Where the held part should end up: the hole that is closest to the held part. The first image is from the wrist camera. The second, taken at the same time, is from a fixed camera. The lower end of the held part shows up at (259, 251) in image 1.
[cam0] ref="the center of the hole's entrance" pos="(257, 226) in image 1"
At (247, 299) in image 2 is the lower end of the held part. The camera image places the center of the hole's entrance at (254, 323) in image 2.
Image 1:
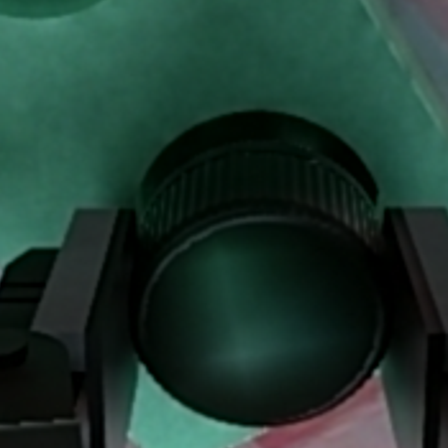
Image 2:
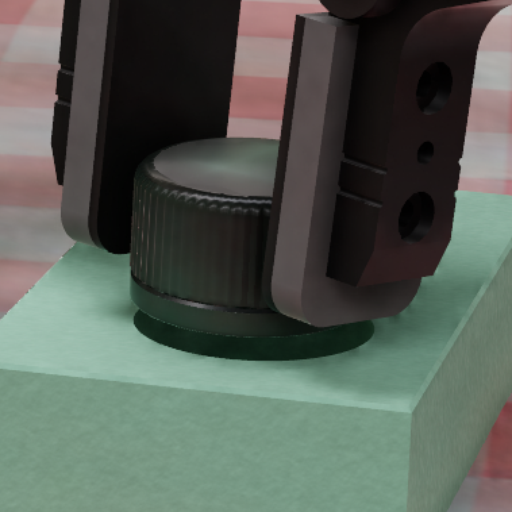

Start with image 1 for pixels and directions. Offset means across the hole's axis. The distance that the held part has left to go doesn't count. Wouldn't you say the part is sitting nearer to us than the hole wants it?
No
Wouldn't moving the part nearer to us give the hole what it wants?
Yes
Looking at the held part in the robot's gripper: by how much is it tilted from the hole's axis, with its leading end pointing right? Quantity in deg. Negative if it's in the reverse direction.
-1.3
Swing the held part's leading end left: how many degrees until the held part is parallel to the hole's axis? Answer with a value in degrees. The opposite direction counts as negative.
-1.3
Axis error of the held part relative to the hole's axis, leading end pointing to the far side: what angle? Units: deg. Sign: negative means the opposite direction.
-0.8
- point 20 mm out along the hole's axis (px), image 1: (254, 305)
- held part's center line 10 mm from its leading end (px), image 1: (260, 292)
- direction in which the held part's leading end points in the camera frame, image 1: [0.05, -0.45, 0.89]
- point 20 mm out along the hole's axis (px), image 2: (260, 171)
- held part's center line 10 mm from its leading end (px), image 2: (251, 224)
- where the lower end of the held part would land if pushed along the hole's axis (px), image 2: (246, 326)
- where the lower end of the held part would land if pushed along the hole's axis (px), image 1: (259, 238)
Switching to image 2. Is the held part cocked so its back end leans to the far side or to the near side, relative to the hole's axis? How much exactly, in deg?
1.5° to the near side
